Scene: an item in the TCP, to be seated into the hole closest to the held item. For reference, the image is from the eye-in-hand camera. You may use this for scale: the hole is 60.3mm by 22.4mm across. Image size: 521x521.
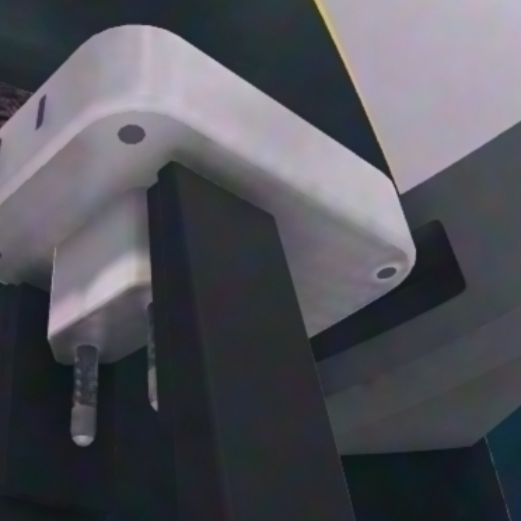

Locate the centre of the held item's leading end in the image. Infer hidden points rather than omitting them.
(326, 290)
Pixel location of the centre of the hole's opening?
(348, 305)
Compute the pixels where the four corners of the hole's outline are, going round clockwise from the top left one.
(244, 313), (438, 214), (468, 289), (258, 386)
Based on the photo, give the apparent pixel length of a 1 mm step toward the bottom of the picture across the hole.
3.9
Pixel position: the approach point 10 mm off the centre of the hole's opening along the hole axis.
(331, 295)
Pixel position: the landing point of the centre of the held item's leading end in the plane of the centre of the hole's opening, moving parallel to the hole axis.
(354, 307)
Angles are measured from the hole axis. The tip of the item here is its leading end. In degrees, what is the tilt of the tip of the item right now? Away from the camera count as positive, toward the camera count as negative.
-10.5°
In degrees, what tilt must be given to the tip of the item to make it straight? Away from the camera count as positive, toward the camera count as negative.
+10.5°
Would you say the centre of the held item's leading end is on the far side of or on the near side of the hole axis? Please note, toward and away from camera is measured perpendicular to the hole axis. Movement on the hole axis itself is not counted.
near side
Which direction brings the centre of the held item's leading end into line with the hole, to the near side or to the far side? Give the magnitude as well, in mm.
1.8 mm to the far side
